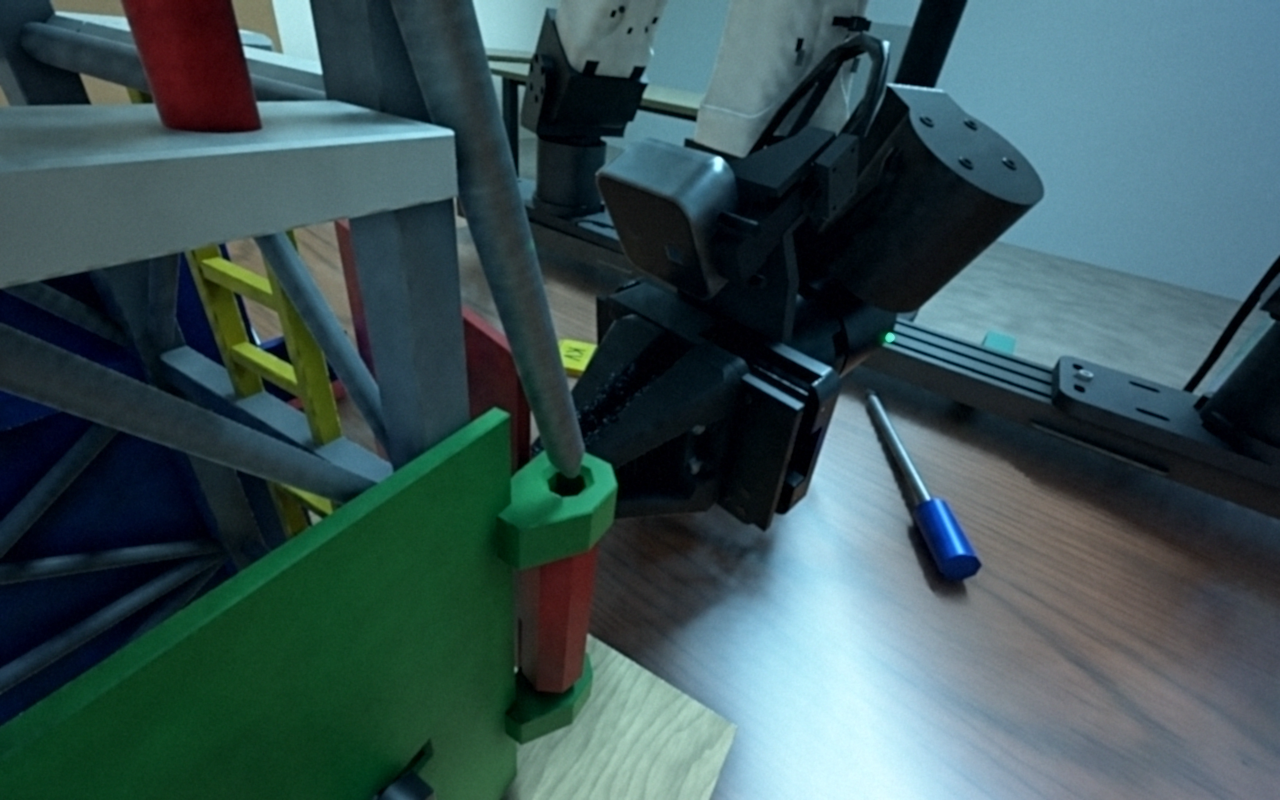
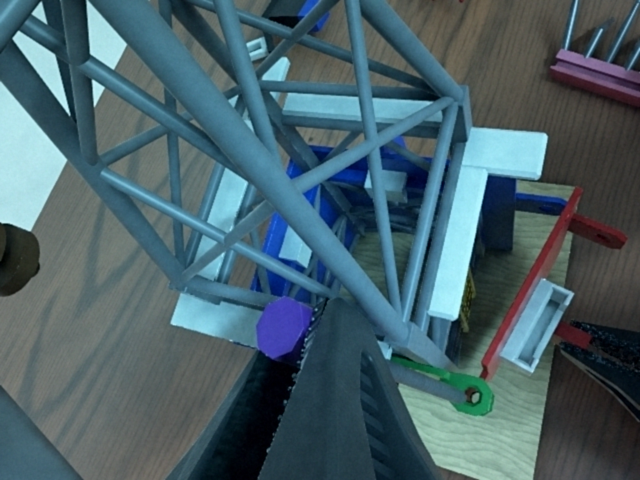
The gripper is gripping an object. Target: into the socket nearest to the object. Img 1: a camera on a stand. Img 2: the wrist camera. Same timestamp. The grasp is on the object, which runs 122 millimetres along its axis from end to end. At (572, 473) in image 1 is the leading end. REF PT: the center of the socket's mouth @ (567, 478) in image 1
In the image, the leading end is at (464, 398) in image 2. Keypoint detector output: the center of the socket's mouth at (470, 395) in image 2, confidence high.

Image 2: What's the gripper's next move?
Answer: Tilt the object's back end 17 deg right and 7 deg down in the image, pivoting on its leading end. Shift the object 3 mm right and 2 mm up in the image. Then slide it straight in.
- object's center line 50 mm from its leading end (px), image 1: (488, 189)
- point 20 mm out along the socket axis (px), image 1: (572, 382)
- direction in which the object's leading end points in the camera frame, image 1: [0.07, 0.66, 0.75]
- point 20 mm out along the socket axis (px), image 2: (467, 393)
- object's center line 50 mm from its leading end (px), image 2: (410, 377)
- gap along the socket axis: 4 mm
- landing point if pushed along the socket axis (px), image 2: (464, 399)
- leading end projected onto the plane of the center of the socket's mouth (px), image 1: (570, 490)
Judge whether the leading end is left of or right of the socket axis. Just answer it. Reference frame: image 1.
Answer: right
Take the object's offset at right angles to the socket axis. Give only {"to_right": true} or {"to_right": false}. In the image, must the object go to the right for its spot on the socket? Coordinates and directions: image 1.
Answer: {"to_right": false}
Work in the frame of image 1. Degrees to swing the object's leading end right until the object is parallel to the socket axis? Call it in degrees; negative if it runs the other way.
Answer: -12
